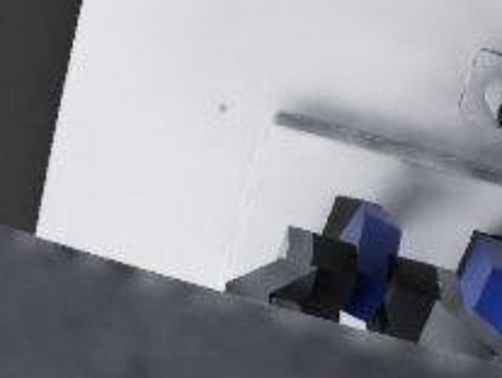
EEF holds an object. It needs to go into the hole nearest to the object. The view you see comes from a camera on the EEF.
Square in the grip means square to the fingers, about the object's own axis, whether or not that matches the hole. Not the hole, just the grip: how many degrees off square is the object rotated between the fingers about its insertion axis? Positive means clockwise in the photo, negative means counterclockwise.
12.8°

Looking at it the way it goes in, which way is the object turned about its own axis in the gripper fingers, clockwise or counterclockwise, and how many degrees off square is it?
12.8° clockwise

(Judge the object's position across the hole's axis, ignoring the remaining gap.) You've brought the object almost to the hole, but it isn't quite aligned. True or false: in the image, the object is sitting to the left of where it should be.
False

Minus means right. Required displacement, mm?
3 mm

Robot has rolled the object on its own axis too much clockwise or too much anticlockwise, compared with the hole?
clockwise

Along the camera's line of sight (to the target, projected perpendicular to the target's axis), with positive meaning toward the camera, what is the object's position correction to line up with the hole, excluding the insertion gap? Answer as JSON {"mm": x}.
{"mm": -5}
